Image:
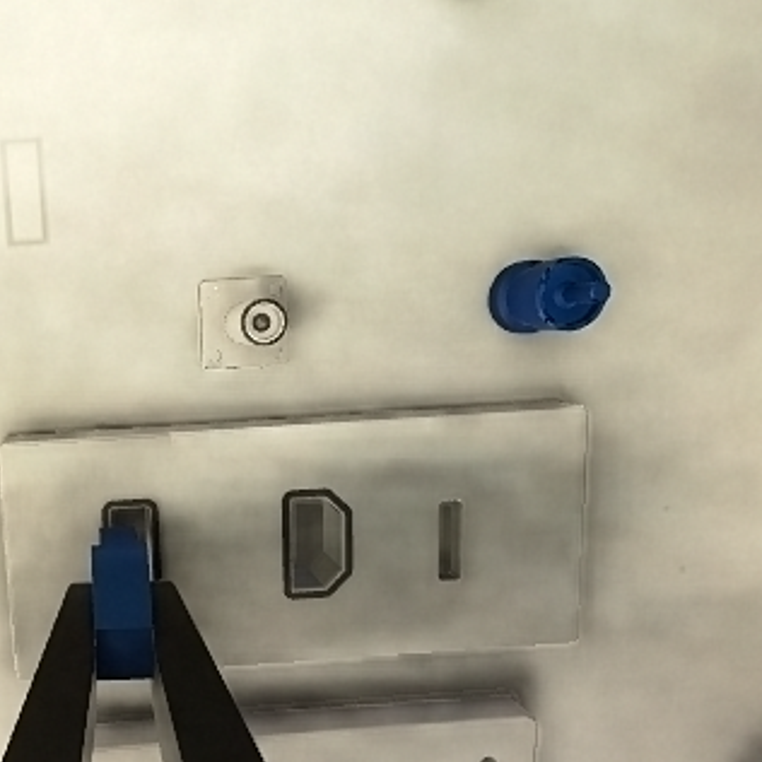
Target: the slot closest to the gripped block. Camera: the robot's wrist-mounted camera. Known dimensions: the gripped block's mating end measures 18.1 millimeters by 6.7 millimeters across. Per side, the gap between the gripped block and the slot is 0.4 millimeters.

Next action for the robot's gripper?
Swing the gripped block's rear end 10 deg toward the camera, pivoting on its leading end. Move the gripped block 0.31 cm right. Then push it straight in.

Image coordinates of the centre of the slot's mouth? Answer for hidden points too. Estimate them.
[132, 556]

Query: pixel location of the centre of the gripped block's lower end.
[118, 569]

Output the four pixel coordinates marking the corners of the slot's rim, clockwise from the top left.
[110, 509], [149, 507], [153, 601], [116, 603]

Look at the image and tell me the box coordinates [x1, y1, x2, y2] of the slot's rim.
[110, 507, 153, 603]

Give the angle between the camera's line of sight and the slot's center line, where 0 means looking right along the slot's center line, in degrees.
19

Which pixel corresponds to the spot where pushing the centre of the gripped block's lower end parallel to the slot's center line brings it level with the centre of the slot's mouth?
[117, 559]

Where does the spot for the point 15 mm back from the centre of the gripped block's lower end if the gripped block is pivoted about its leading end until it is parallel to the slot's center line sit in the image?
[122, 600]
